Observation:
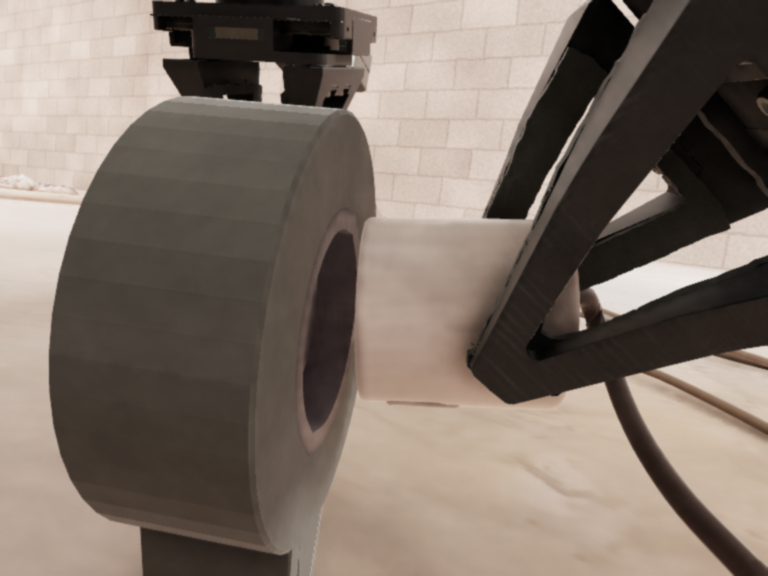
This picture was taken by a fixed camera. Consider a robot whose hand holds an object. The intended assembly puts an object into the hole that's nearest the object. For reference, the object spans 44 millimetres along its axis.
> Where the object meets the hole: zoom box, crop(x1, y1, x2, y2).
crop(180, 80, 570, 470)
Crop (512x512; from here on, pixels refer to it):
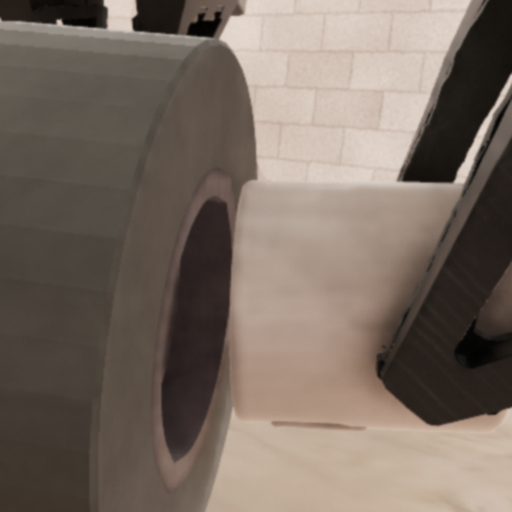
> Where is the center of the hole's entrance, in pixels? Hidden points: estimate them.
[201, 326]
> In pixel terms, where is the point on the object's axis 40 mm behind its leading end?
[474, 307]
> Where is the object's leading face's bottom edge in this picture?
[237, 420]
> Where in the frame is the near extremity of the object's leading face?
[229, 294]
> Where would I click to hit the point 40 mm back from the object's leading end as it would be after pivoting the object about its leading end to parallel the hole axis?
[476, 332]
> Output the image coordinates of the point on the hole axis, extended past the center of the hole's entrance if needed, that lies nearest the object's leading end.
[230, 330]
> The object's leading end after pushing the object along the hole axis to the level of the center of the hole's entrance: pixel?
[214, 296]
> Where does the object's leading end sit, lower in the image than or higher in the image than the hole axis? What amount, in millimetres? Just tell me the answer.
Higher, 5.3 mm
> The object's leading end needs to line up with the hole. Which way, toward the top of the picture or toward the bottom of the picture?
Down
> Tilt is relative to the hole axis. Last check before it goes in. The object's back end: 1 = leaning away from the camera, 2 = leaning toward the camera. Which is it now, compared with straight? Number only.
1
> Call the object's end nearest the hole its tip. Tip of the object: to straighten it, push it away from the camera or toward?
Away
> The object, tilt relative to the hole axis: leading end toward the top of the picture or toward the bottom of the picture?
Down
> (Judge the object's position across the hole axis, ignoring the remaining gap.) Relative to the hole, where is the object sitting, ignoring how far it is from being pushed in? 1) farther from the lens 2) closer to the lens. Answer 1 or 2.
1
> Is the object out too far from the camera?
Yes
